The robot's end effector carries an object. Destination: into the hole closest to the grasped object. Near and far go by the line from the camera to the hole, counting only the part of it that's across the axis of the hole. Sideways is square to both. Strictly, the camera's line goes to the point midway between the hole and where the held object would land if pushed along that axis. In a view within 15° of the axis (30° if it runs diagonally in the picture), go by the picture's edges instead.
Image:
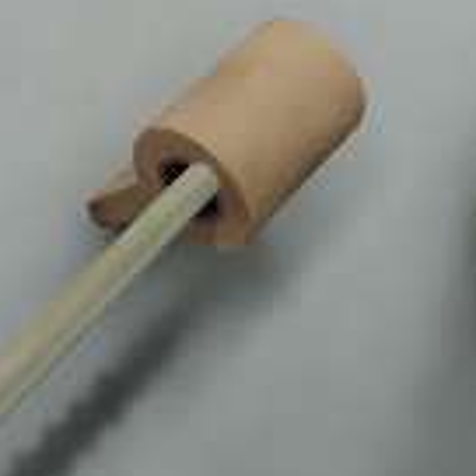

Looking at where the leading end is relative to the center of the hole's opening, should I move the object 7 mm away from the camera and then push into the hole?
No. Tilt the object's back end 4° towards the camera, pivoting on its leading end. Then make that move, and guide it straight in.
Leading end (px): (208, 174)
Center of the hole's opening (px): (189, 190)
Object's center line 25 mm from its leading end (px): (56, 330)
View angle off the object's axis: 61°
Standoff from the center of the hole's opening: 1 mm
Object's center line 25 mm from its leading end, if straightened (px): (57, 321)
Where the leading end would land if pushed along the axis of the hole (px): (215, 167)
